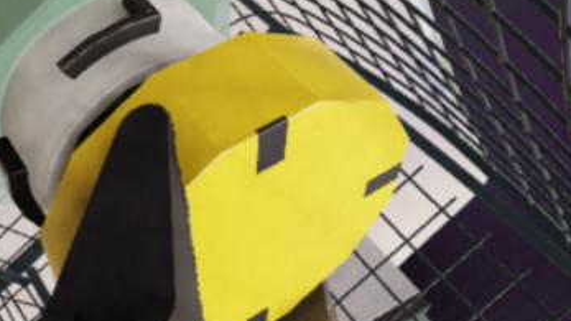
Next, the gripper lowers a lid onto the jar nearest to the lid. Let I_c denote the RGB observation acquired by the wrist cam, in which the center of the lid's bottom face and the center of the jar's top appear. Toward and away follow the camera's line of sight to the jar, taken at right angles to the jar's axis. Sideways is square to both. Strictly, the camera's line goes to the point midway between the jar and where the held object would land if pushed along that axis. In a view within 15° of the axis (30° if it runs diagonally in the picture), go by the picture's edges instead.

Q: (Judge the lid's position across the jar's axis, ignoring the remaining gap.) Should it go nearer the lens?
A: Yes

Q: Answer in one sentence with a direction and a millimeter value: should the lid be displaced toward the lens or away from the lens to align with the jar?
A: It should be displaced 2.0 mm toward the lens.

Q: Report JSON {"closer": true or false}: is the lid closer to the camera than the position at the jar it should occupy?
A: {"closer": false}

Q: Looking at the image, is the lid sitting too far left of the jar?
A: No

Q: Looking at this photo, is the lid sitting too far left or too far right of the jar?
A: It's sitting too far right.

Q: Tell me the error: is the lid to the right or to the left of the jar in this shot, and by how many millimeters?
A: To the right, 3.4 millimeters
